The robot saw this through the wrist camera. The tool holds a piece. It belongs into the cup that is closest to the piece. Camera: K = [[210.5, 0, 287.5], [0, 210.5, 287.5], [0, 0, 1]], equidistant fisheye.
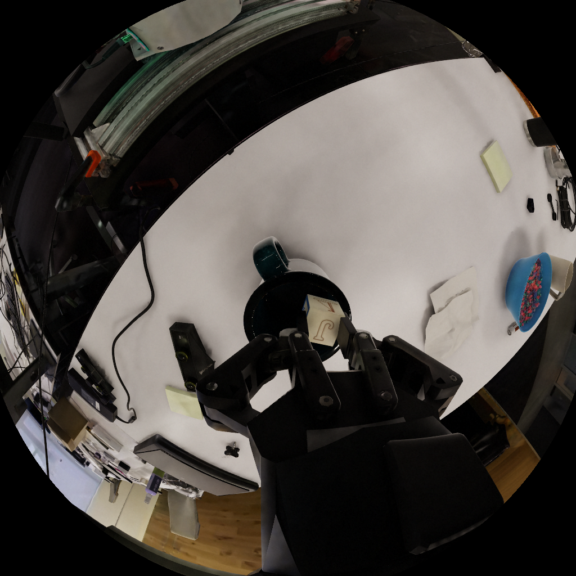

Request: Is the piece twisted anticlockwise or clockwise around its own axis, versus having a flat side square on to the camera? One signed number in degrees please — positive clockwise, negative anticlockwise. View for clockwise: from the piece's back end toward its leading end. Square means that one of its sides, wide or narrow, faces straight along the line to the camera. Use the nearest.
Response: 31
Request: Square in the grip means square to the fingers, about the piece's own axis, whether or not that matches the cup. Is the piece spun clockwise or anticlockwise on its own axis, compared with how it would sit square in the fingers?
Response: Clockwise
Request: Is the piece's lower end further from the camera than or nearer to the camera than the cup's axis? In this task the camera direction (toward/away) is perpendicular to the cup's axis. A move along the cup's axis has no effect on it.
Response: Nearer
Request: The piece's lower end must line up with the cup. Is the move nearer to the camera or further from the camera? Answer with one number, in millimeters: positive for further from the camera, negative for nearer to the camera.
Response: 11.0
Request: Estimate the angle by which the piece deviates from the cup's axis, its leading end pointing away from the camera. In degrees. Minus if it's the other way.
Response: -1
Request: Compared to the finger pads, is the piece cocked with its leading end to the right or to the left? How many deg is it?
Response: Right, 1 deg
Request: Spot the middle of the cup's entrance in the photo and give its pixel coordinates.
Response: (297, 326)
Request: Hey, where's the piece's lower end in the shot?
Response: (317, 312)
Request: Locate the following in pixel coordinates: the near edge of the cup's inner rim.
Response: (289, 283)
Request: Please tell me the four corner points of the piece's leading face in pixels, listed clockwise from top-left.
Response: (307, 293), (338, 301), (327, 329), (297, 322)
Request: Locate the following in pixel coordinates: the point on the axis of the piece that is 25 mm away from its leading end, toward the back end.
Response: (321, 325)
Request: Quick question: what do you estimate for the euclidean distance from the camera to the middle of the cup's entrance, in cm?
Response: 19.7 cm
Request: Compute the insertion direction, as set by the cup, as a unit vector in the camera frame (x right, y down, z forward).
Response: [0.01, -0.31, 0.95]
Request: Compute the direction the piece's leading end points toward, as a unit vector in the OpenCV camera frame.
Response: [0.02, -0.32, 0.95]
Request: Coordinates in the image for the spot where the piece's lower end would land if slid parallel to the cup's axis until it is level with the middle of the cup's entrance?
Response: (317, 312)
